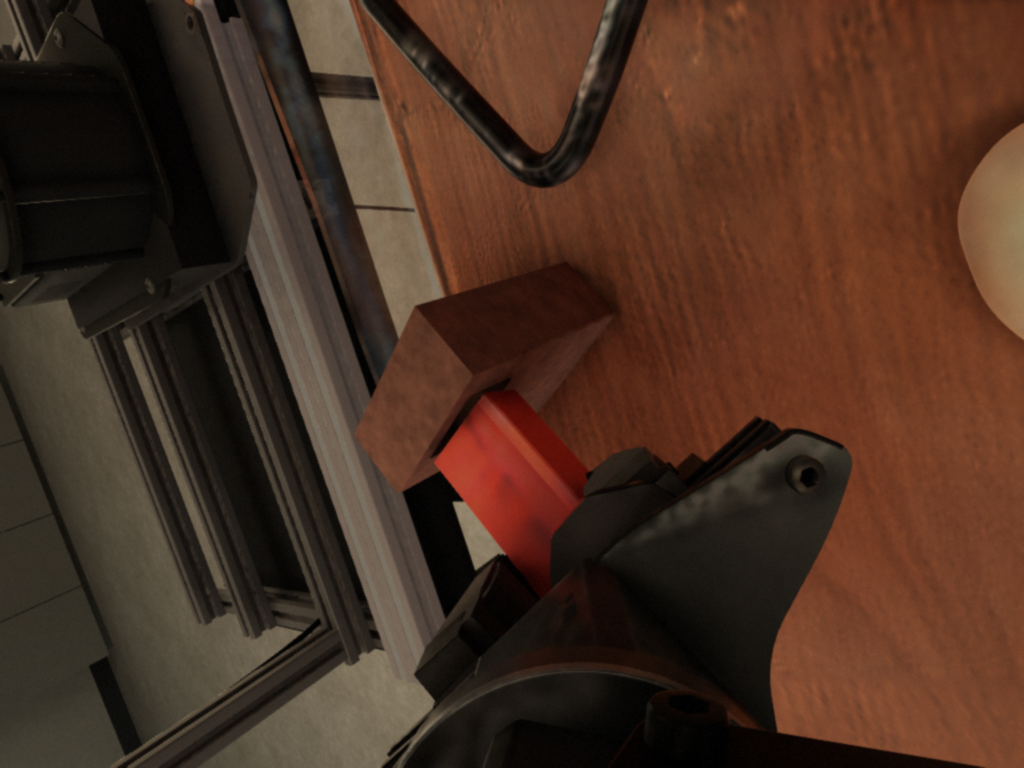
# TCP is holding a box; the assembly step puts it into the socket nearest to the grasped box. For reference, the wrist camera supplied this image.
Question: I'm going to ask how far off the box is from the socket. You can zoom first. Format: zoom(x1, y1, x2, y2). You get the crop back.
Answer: zoom(360, 320, 620, 580)
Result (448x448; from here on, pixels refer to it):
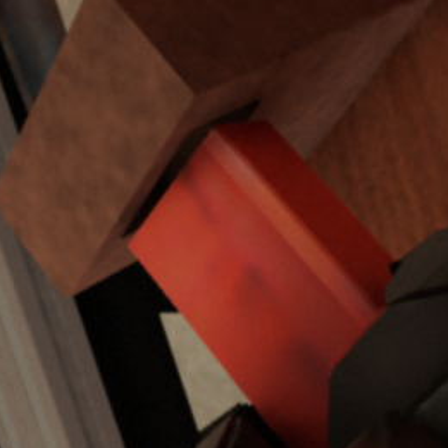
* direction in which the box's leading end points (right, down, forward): [-0.60, -0.70, 0.39]
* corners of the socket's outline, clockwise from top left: (189, 130), (264, 96), (190, 202), (119, 239)
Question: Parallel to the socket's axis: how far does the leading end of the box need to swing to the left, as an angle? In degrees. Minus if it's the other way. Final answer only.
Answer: 1
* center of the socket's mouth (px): (190, 169)
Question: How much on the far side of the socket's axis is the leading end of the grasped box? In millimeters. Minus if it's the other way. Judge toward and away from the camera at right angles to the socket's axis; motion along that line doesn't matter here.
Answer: -2.6
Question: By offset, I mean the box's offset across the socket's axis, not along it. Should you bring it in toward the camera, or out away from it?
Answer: Out away from it
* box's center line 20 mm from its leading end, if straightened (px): (272, 274)
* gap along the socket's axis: 2.6 mm
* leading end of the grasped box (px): (195, 179)
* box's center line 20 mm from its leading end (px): (268, 273)
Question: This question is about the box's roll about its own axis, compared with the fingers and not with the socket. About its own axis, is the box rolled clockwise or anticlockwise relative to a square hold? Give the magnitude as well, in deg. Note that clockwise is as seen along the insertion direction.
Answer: anticlockwise, 20°
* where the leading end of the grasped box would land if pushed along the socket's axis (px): (185, 168)
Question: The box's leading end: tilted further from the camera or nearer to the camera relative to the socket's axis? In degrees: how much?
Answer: further, 8°
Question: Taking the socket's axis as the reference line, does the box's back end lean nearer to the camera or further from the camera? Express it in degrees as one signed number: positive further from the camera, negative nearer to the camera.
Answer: -8
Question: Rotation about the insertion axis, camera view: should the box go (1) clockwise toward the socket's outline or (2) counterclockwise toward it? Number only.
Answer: 2
